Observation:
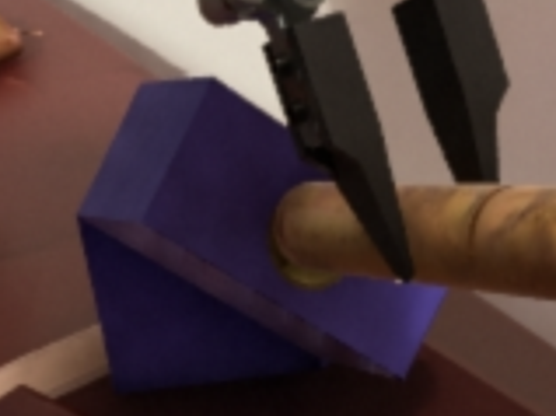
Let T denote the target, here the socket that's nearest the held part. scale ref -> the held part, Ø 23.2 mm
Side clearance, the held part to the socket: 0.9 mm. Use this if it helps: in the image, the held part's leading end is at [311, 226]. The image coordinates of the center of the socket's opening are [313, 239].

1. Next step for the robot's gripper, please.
Shift the held part 3.4 mm toward the bottom of the picture and 8.4 mm further from the camera. Then guide it straight in.
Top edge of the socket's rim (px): [317, 193]
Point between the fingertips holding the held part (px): [452, 268]
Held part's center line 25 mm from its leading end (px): [352, 229]
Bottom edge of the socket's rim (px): [309, 283]
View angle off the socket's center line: 25°
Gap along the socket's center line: 16.1 mm
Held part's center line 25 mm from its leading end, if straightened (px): [352, 230]
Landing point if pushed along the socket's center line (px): [287, 223]
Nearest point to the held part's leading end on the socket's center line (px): [338, 242]
